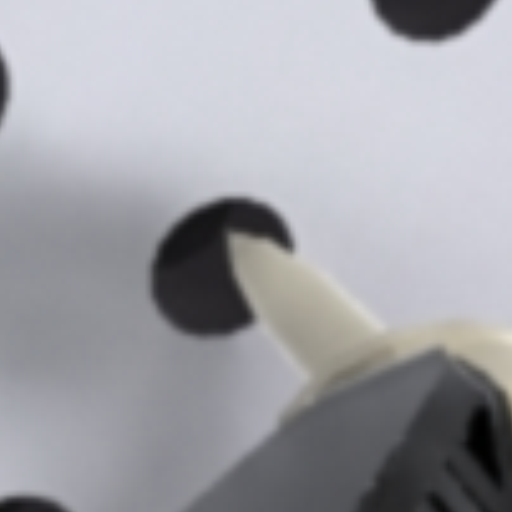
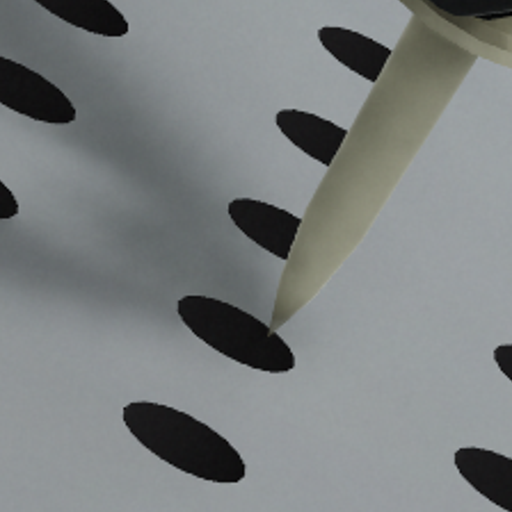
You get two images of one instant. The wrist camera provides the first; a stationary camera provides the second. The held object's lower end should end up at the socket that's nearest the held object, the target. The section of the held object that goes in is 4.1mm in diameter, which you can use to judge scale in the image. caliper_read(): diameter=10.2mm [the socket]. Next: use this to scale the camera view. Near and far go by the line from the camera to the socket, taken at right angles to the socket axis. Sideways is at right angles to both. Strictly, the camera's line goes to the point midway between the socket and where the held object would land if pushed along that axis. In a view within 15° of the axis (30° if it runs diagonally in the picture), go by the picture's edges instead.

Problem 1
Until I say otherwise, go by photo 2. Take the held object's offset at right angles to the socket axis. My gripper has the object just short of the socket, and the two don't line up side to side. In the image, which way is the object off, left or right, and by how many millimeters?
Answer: Right, 2.3 mm

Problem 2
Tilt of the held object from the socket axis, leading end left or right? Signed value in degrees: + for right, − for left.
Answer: -1

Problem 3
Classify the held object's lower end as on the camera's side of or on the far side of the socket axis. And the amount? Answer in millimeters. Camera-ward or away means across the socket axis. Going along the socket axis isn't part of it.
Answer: Far side, 1.8 mm
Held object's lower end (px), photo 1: (226, 231)
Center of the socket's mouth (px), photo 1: (222, 267)
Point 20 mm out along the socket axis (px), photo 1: (346, 408)
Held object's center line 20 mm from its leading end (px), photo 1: (356, 366)
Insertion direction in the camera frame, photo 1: [-0.46, -0.37, 0.81]
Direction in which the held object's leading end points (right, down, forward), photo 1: [-0.47, -0.37, 0.80]
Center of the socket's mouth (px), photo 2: (236, 333)
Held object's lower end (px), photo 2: (267, 337)
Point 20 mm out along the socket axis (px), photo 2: (356, 121)
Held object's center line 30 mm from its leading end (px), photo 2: (453, 21)
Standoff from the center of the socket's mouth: 0.4 mm
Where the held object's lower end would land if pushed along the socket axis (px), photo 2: (265, 341)
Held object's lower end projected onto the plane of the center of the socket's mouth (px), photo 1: (224, 228)
